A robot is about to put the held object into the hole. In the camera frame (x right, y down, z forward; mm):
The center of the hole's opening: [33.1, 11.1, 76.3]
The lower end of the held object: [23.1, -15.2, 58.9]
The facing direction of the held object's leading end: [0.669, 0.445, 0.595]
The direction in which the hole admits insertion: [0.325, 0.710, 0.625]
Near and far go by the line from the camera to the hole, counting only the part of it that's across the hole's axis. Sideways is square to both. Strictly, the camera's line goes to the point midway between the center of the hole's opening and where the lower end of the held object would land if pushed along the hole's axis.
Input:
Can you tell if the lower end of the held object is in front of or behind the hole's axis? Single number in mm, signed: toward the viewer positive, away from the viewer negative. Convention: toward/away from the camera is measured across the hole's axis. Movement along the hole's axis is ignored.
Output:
-4
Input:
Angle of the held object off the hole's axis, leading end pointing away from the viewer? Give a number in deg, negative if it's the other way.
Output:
15
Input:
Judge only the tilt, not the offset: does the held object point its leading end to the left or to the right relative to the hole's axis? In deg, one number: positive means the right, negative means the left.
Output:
20
